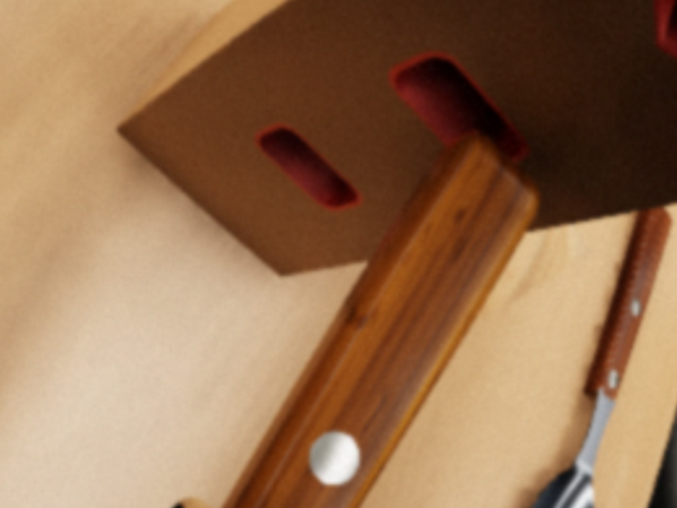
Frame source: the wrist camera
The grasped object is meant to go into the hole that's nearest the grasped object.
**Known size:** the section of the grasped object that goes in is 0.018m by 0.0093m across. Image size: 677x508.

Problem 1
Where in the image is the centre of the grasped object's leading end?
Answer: [502, 159]
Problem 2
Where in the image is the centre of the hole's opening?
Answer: [458, 114]
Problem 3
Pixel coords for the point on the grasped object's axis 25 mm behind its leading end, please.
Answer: [429, 280]
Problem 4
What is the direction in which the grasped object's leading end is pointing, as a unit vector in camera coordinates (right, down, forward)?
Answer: [0.45, -0.75, 0.49]
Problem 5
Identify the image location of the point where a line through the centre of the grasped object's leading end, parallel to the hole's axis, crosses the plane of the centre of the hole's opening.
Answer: [508, 148]
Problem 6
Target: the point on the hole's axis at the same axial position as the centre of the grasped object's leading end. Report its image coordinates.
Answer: [452, 124]
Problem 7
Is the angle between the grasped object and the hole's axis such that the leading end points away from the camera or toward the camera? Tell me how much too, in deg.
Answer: toward, 5°
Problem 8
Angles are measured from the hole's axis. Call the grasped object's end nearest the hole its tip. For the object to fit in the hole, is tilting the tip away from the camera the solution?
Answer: Yes
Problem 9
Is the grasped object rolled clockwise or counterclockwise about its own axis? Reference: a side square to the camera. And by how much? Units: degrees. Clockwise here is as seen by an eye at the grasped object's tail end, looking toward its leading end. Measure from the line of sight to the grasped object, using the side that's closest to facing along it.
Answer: clockwise, 21°
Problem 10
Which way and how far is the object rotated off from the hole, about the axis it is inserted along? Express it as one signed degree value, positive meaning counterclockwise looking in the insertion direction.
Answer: +10°
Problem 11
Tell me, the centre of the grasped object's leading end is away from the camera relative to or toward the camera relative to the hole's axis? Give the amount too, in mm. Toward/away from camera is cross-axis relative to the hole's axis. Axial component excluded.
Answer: away, 1.9 mm
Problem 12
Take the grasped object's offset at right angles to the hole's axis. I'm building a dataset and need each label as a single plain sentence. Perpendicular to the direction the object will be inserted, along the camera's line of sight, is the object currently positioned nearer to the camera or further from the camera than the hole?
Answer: It is positioned further from the camera.
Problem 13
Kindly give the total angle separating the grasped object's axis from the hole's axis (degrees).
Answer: 6°
